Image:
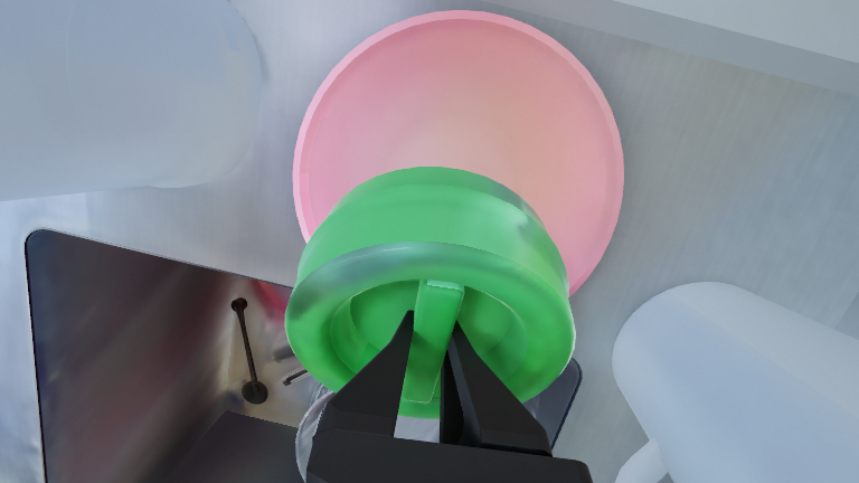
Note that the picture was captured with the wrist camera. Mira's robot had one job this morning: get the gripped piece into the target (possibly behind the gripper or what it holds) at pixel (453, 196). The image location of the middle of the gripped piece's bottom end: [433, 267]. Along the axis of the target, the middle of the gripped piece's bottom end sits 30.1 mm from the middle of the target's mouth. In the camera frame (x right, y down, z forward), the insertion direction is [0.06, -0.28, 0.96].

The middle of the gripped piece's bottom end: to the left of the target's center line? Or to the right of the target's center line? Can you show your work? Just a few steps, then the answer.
Leading end at [433, 267], target at [453, 196]
Gap along the axis ≈ 30.1 mm
Pushed straight in, it lands at [435, 251]
Its miss has a component of 17.5 px to the left
Scale that way ≈ 1.63 px/mm
Offset = 17.5 / 1.63 = 10.7 mm
Final answer: Left
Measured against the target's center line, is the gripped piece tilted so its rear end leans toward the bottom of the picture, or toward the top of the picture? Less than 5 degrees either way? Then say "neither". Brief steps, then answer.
Leading end at [433, 267]
50 mm back along its center line: [427, 346]
If it were straight, that would be at [427, 309]
The difference has a component of 41.3 px toward the bottom of the picture
At about 2.09 px/mm, that's 41.3 / 2.09 = 19.8 mm
Its rear end leans asin(19.8 / 50) = 23° that way, so its leading end points toward the top of the picture
Final answer: Down
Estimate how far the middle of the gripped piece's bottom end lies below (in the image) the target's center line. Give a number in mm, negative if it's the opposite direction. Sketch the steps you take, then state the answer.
Leading end at [433, 267], target at [453, 196]
Gap along the axis ≈ 30.1 mm
Pushed straight in, it lands at [435, 251]
Its miss has a component of 54.7 px toward the bottom of the picture
Scale that way ≈ 1.59 px/mm
Offset = 54.7 / 1.59 = 34.4 mm
Final answer: 34.4
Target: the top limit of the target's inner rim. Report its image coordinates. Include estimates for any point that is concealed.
[457, 19]
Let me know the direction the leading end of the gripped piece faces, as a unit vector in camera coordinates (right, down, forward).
[0.06, -0.64, 0.77]
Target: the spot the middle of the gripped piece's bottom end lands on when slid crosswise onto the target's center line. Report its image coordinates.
[454, 205]
